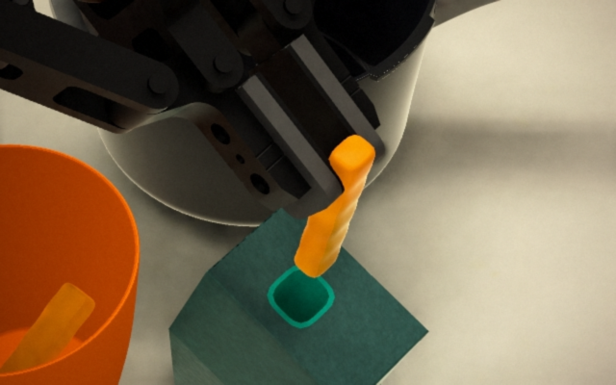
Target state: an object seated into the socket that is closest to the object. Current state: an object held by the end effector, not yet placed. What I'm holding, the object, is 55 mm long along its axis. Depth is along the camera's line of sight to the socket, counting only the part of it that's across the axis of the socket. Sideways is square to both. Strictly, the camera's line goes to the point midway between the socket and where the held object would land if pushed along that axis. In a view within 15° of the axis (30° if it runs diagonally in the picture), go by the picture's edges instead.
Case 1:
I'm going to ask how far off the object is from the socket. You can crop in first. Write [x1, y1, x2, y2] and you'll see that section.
[230, 175, 440, 385]
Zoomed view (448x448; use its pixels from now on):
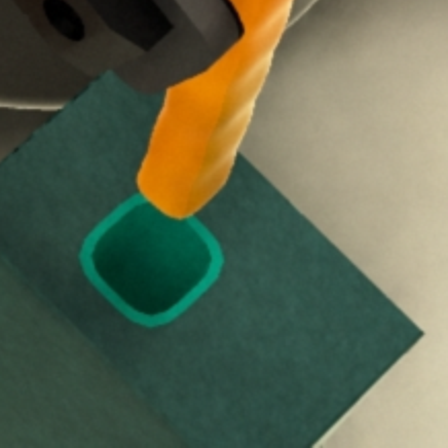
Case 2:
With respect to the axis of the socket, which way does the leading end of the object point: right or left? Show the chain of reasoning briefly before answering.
Leading end at (180, 183)
30 mm back along its center line: (224, 61)
If it were straight, that would be at (262, 75)
The difference has a component of 38.8 px left
At about 8.22 px/mm, that's 38.8 / 8.22 = 4.7 mm
Its rear end leans asin(4.7 / 30) = 9° that way, so its leading end points right
Answer: Right
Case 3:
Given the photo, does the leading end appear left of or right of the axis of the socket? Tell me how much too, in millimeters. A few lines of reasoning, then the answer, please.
Leading end at (180, 183), socket at (151, 257)
Gap along the axis ≈ 19.8 mm
Pushed straight in, it lands at (130, 249)
Its miss has a component of 22.1 px left
Scale that way ≈ 7.6 px/mm
Offset = 22.1 / 7.6 = 2.9 mm
Answer: Left, 2.9 mm
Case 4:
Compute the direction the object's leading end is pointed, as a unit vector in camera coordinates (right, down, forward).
[-0.18, 0.53, 0.83]
